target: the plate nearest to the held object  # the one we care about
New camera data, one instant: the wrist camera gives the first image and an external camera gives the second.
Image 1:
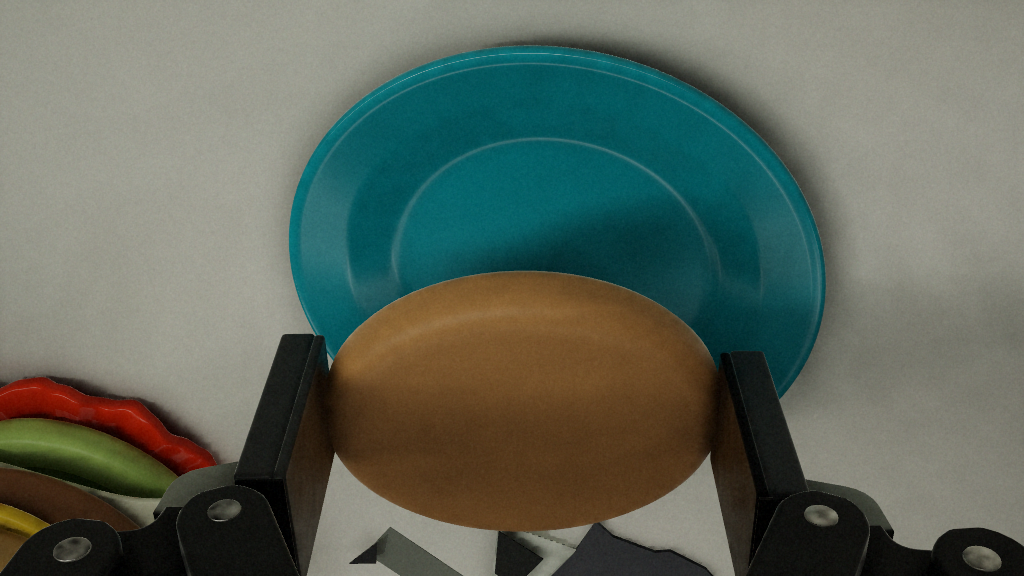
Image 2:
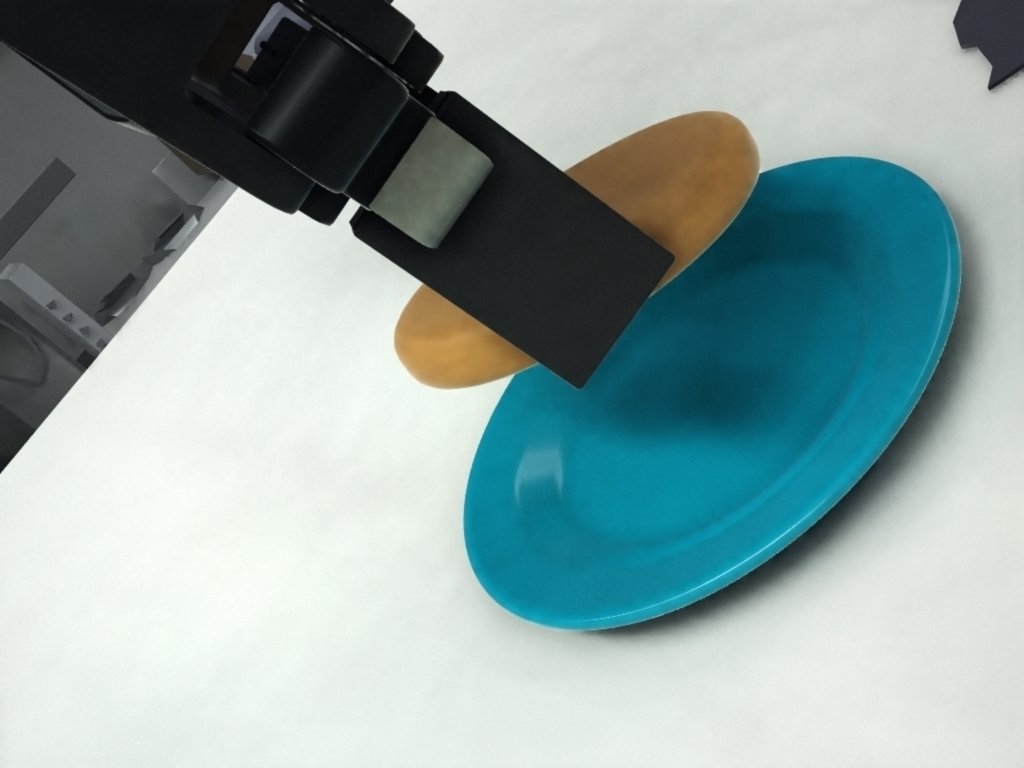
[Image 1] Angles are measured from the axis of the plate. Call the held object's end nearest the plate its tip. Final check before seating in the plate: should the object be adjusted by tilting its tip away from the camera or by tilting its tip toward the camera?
It should be adjusted by tilting its tip 9° away from the camera.
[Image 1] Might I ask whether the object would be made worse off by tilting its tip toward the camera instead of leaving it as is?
Yes
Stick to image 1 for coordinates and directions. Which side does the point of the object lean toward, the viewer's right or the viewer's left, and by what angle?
The viewer's left, 10°
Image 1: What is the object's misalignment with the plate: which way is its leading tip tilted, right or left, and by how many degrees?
Left, 10 degrees
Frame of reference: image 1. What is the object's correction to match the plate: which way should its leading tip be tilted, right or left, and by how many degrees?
Right, 10 degrees
